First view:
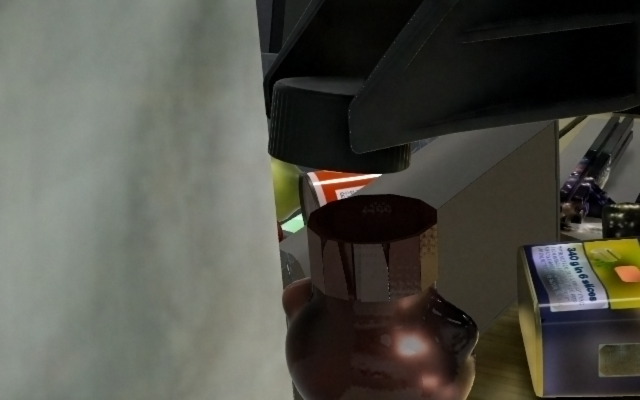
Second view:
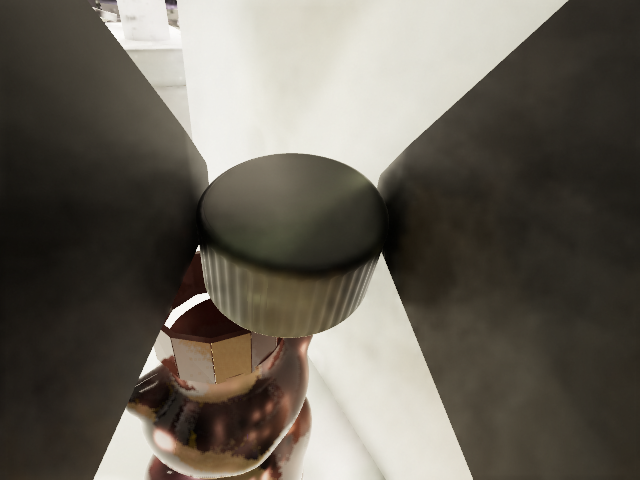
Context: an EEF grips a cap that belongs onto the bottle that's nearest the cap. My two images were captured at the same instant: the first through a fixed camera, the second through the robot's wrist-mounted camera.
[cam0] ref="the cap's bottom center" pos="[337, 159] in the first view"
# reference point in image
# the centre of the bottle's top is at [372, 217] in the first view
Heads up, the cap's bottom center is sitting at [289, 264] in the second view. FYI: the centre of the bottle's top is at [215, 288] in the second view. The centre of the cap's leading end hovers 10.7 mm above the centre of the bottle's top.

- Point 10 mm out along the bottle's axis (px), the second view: [212, 257]
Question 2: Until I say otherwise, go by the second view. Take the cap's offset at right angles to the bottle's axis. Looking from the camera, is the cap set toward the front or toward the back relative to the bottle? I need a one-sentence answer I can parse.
It is set toward the front.
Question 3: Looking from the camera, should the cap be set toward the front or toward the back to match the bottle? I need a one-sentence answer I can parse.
It should be set toward the back.
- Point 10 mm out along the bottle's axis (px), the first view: [370, 181]
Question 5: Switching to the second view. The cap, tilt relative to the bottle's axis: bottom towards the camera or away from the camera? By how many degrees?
Away, 11.0°
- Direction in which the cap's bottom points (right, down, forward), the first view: [-0.09, 0.96, 0.26]
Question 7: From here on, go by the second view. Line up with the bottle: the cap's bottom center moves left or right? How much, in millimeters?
Left, 18 mm
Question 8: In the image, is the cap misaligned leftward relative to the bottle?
No
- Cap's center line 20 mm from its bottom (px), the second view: [294, 200]
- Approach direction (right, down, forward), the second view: [-0.09, 0.80, 0.59]
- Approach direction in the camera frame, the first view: [0.07, 0.93, 0.36]
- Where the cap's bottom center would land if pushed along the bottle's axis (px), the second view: [287, 296]
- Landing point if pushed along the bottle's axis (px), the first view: [340, 196]
